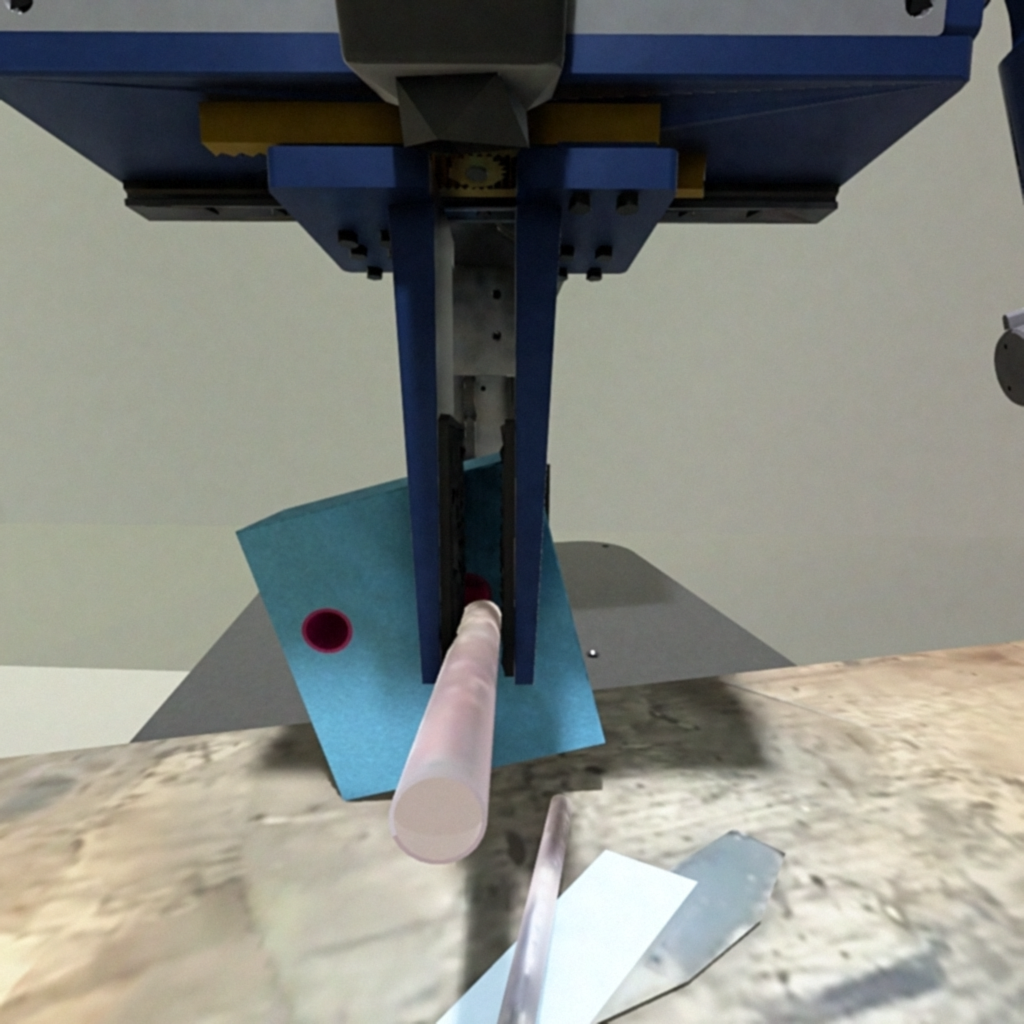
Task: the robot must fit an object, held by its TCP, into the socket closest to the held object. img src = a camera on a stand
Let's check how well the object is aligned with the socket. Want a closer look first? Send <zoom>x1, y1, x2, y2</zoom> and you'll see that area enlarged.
<zoom>370, 520, 590, 740</zoom>
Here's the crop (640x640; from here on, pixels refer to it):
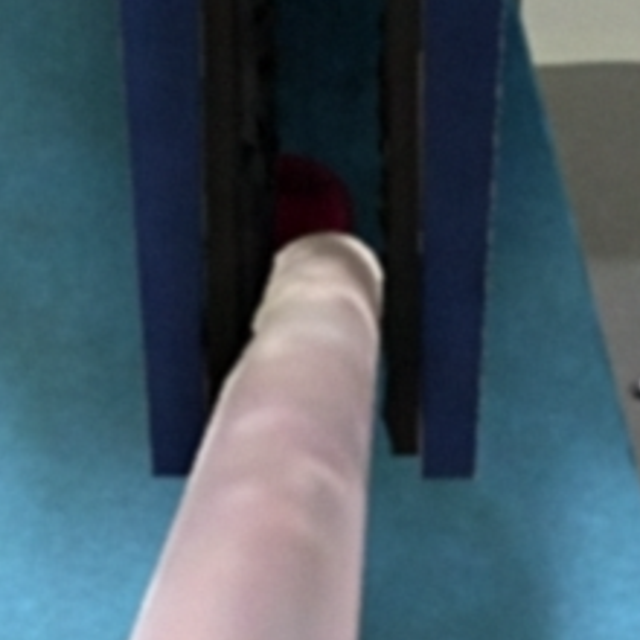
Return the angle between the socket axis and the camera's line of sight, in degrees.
23°
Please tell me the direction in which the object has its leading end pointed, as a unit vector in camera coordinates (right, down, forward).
[0.00, -0.07, 1.00]
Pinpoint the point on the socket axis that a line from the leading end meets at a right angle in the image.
(272, 247)
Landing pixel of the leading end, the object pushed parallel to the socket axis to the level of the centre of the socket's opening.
(327, 259)
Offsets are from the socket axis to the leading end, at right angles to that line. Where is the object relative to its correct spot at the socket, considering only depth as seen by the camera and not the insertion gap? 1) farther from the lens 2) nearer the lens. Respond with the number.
1
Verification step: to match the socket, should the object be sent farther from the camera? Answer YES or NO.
NO
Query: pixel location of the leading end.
(322, 286)
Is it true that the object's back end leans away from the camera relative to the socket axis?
no
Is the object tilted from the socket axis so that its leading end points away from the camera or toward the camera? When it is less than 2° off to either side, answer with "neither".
away
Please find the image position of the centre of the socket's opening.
(279, 221)
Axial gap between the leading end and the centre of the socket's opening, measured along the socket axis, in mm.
6 mm
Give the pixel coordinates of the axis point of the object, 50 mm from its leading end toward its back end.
(259, 576)
